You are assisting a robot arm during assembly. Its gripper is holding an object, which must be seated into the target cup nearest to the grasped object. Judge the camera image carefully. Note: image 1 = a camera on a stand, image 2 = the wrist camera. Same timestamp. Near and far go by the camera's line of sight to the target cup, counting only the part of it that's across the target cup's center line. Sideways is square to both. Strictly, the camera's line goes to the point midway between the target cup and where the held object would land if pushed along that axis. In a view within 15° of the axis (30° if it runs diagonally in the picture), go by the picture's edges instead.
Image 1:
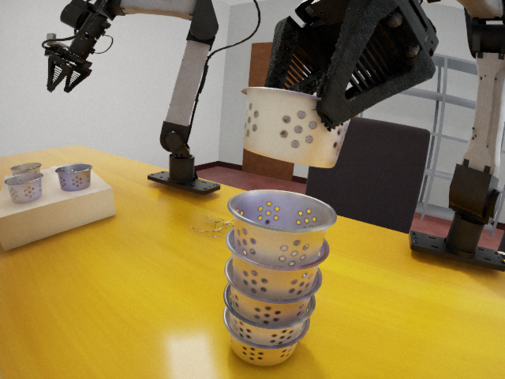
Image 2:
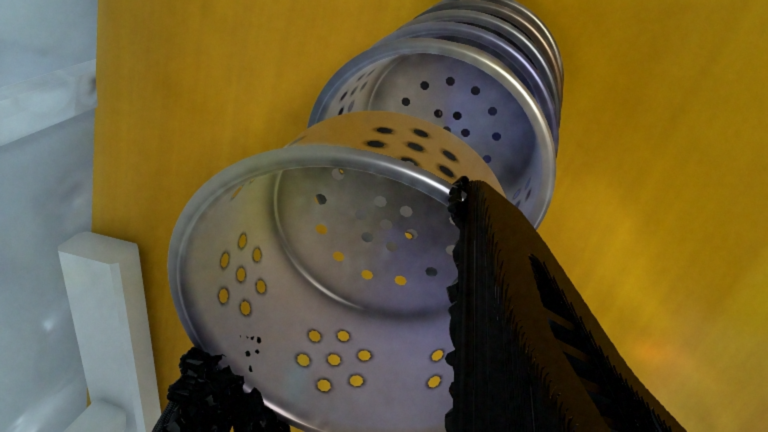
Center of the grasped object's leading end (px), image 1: (288, 156)
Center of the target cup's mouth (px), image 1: (282, 206)
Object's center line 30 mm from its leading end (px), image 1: (298, 110)
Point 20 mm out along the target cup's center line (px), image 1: (286, 177)
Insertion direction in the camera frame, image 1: [-0.08, 0.95, 0.29]
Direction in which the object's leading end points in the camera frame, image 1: [-0.19, 0.95, 0.25]
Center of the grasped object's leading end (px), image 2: (386, 223)
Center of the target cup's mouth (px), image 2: (422, 170)
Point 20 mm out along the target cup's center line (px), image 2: (405, 199)
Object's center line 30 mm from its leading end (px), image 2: (354, 304)
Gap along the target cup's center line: 34 mm
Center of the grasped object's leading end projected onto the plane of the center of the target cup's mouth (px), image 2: (419, 170)
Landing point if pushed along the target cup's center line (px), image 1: (282, 206)

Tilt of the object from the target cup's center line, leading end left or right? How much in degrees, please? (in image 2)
Left, 6°

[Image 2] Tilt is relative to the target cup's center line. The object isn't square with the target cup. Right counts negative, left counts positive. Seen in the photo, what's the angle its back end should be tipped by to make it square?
6°

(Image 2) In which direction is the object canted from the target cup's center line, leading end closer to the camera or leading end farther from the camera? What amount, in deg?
Closer, 3°

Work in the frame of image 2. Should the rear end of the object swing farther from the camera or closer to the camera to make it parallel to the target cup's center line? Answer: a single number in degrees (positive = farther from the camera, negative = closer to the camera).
-3

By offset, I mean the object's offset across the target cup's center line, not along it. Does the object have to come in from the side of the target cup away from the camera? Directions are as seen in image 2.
Yes
